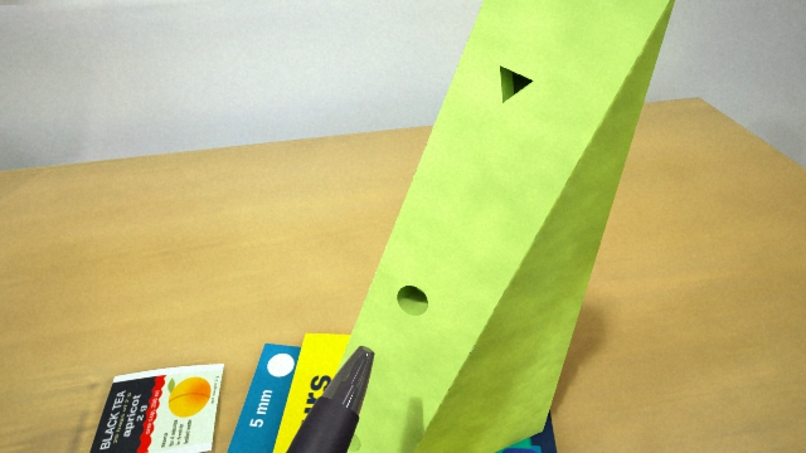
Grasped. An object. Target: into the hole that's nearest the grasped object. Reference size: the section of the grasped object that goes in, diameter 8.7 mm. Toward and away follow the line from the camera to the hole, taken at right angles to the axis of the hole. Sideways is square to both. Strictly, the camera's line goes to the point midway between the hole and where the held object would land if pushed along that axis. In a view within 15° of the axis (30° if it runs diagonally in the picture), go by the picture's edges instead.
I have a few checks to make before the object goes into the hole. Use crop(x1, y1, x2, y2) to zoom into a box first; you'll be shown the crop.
crop(200, 143, 510, 453)
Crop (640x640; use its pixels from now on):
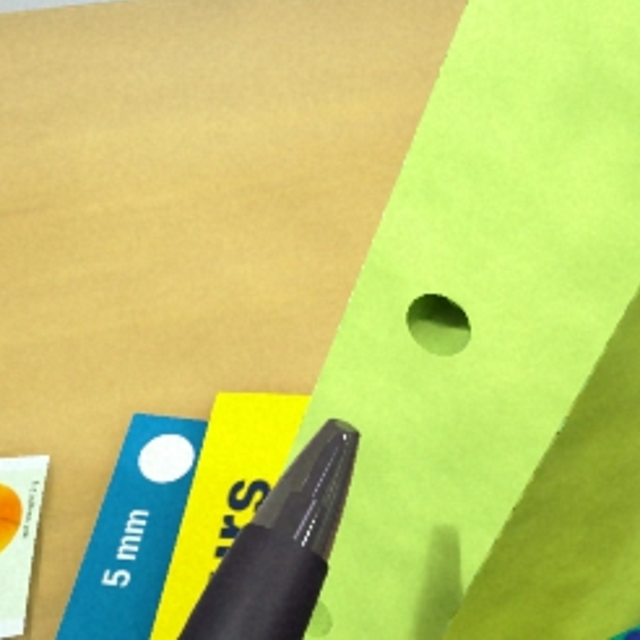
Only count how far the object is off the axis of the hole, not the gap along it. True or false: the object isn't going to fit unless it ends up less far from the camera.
False
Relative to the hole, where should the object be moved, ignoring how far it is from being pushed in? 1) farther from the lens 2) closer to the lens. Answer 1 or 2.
1
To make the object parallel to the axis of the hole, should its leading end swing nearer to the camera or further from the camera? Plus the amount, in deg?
27° further
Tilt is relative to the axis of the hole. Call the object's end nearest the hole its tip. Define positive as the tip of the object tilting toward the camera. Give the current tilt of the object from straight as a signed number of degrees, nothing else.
27
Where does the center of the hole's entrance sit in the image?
[438, 325]
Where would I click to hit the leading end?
[345, 425]
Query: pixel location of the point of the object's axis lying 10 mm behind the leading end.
[303, 510]
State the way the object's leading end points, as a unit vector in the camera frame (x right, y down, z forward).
[0.39, -0.74, 0.54]
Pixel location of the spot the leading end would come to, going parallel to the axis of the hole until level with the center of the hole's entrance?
[454, 293]
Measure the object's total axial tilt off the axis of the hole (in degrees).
29
